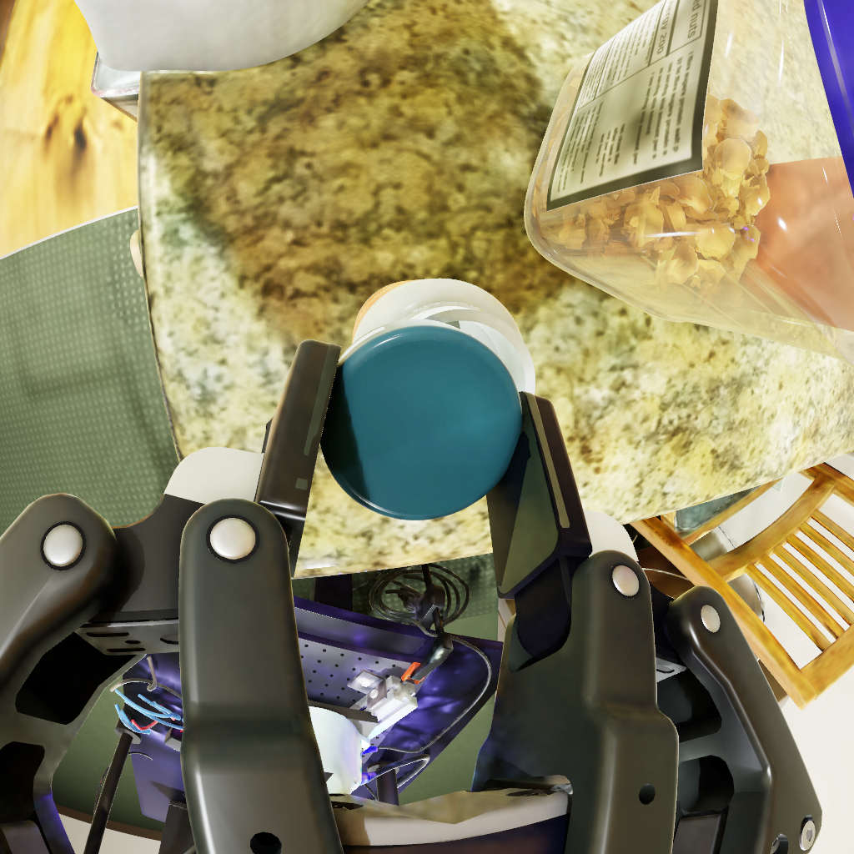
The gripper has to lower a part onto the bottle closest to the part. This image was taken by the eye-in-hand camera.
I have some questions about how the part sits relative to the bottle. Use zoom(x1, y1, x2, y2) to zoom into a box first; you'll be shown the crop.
zoom(190, 90, 690, 590)
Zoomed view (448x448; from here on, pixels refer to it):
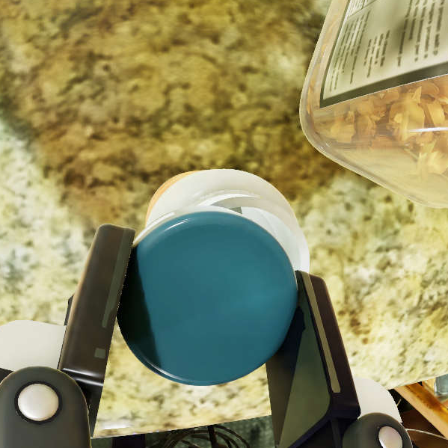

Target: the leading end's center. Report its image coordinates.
(201, 287)

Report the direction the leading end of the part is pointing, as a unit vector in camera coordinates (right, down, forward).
[-0.16, -0.33, 0.93]

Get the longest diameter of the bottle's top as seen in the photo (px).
143

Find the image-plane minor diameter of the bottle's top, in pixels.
135

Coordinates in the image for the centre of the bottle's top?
(243, 268)

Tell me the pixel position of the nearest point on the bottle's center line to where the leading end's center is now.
(247, 273)

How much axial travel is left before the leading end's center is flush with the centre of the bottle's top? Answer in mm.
5.1 mm

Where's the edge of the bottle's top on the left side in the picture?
(169, 271)

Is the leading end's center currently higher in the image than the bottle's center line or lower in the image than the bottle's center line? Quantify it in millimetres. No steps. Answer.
2.9 mm lower

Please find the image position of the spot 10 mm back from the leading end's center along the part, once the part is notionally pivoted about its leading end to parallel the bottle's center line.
(207, 300)

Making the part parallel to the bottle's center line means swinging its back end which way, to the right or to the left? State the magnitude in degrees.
0 deg

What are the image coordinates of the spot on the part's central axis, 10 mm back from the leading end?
(207, 301)
